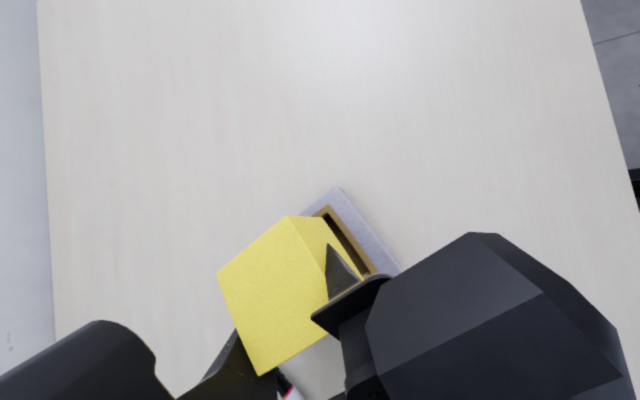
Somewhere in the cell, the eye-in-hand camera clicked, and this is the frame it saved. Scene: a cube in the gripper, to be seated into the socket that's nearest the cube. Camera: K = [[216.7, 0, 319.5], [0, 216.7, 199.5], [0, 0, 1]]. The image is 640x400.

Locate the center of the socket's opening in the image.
(319, 263)
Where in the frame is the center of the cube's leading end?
(313, 271)
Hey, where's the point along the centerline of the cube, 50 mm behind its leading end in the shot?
(281, 290)
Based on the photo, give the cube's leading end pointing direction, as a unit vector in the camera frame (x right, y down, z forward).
[0.33, 0.09, 0.94]
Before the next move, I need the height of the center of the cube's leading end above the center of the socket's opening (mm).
14.8 mm
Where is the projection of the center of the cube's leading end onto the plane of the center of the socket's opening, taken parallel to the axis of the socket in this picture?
(318, 266)
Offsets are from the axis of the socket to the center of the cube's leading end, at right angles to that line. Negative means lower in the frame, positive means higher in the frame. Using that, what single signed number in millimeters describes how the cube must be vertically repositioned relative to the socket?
+2.8 mm
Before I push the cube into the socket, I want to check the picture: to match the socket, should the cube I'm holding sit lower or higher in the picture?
higher
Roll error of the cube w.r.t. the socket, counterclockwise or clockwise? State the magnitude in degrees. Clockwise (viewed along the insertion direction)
0 degrees
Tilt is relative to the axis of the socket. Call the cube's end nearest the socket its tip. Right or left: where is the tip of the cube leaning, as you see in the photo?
right
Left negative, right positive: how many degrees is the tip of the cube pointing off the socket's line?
4°
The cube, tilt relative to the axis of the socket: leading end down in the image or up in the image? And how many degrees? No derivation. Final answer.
down, 3 degrees
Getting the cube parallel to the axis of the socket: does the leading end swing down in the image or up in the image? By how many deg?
up, 3 degrees
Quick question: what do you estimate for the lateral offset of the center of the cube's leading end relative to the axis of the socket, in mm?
3.1 mm
